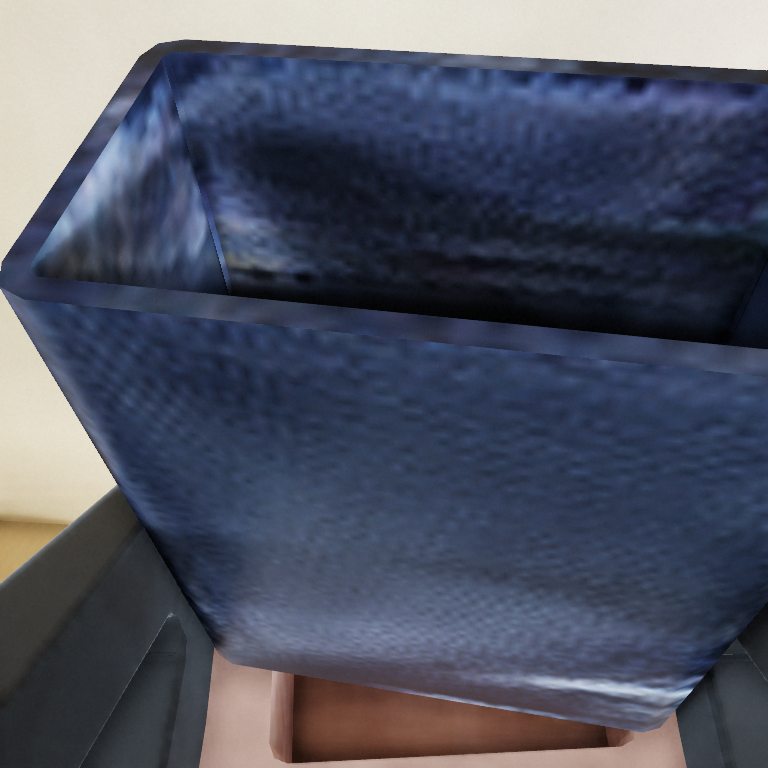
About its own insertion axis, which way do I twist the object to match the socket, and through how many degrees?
Counterclockwise, through 12 degrees.

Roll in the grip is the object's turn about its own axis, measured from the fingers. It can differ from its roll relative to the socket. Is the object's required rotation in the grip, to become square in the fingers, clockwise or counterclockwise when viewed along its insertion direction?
Counterclockwise

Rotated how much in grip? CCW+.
-9°

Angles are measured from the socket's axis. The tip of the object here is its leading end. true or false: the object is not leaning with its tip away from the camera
true
